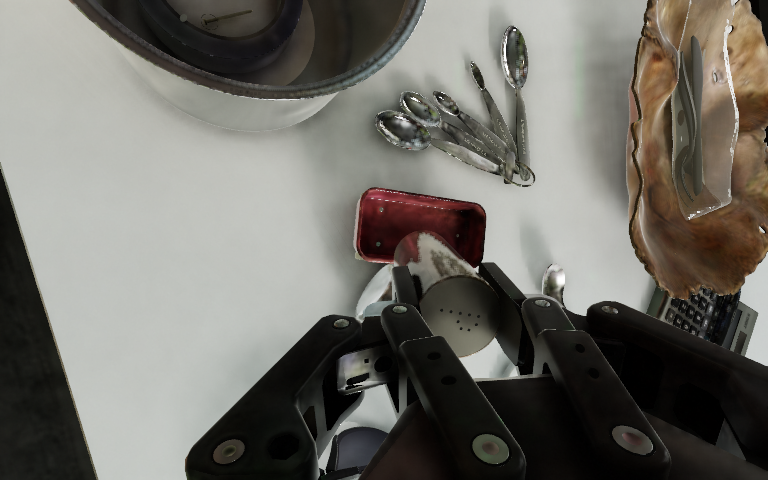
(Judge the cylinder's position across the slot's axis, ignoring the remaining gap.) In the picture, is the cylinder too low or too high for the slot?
It's too low in the picture.
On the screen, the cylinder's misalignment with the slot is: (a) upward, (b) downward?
(b) downward
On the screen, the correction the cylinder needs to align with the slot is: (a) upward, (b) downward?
(a) upward
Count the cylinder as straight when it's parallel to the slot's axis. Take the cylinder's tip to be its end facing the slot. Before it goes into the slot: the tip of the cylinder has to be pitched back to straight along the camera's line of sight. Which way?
Toward the lens
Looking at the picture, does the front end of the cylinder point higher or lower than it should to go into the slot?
higher
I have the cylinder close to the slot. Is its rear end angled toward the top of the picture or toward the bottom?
Bottom
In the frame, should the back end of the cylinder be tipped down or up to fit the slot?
up
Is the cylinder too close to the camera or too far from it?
Too close
